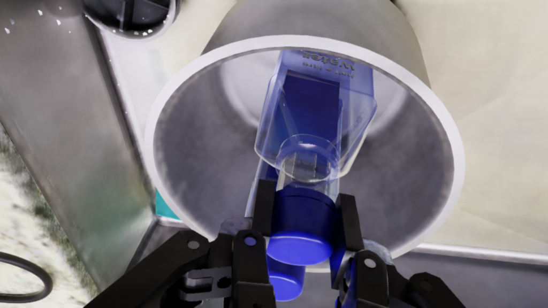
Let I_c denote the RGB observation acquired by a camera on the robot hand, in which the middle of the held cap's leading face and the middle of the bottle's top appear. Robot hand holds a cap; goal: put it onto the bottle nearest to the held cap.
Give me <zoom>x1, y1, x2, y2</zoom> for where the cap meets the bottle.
<zoom>220, 140, 350, 270</zoom>
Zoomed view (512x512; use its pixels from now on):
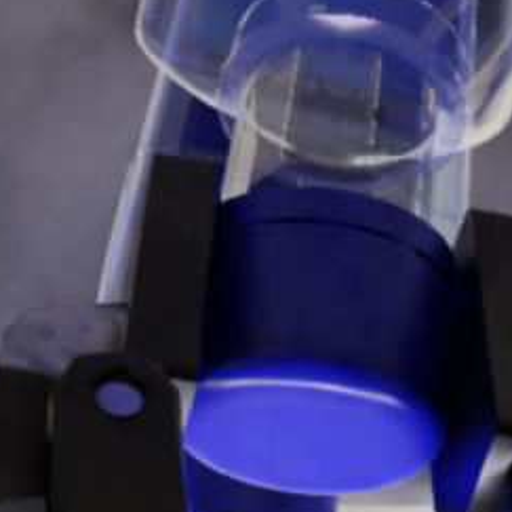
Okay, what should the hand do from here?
Swing the cap's back end 2° to the left and 10° nearer to the camera, pivoting on its leading end. Then guide it straight on.
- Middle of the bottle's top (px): (324, 231)
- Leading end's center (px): (319, 264)
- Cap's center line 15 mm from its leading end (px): (308, 380)
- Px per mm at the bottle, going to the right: 8.5
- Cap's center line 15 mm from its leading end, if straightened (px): (304, 367)
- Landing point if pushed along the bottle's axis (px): (323, 230)
